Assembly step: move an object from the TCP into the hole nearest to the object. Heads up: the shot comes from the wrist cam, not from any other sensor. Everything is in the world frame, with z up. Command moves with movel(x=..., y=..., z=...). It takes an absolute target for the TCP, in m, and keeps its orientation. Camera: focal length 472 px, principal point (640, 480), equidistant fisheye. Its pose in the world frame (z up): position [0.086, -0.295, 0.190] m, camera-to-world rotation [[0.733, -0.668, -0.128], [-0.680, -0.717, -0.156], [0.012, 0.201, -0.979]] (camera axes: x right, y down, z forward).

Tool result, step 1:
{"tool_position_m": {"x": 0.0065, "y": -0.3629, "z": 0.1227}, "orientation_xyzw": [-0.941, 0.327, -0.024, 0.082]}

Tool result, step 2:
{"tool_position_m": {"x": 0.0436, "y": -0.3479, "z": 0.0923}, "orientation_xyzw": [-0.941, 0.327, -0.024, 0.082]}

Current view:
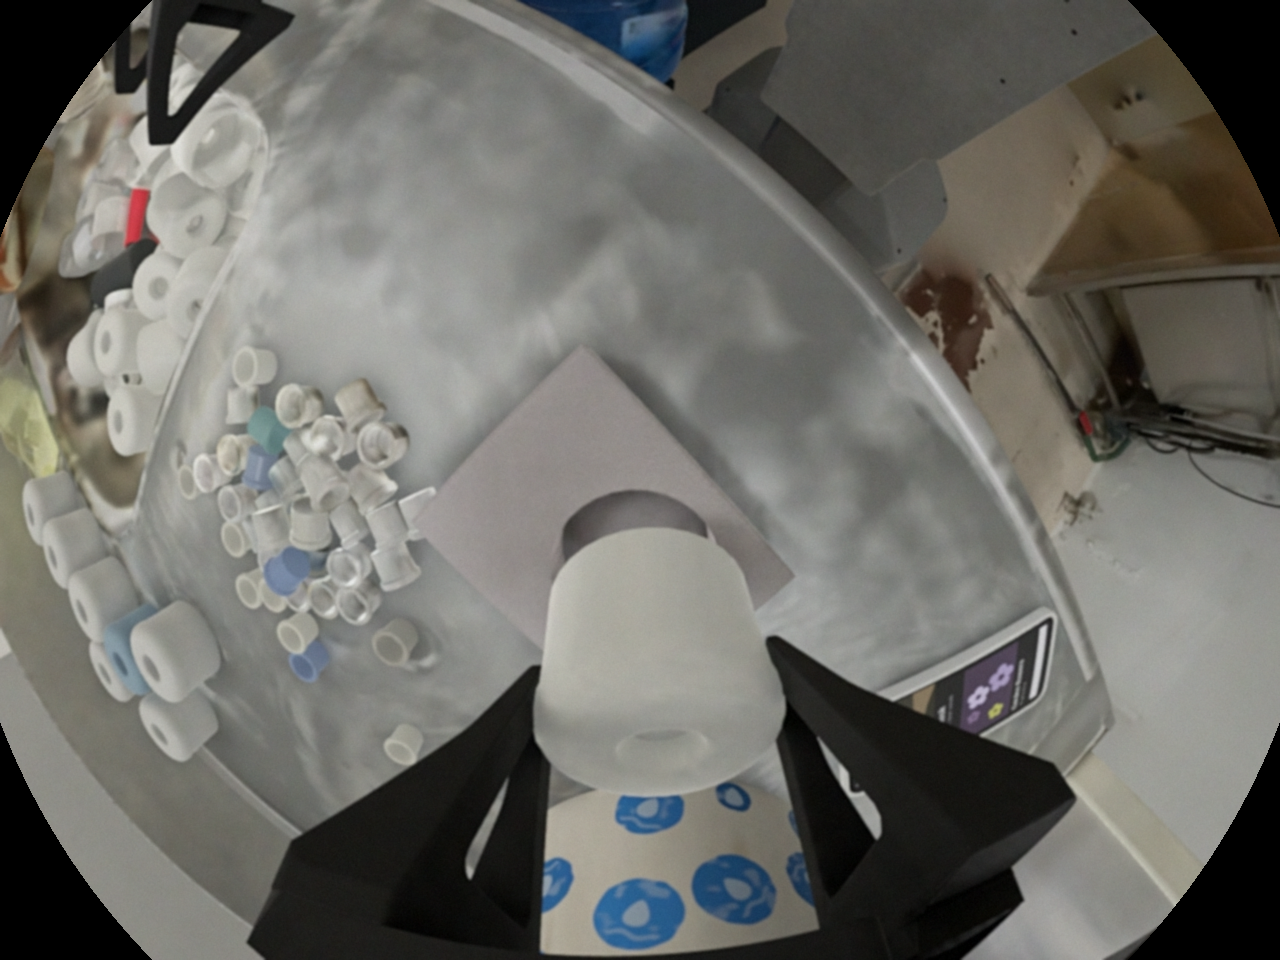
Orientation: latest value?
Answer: [-0.941, 0.327, -0.024, 0.082]
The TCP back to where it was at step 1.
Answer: movel(x=0.0065, y=-0.3629, z=0.1227)
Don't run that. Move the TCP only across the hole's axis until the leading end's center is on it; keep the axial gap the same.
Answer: movel(x=0.0404, y=-0.3454, z=0.0923)
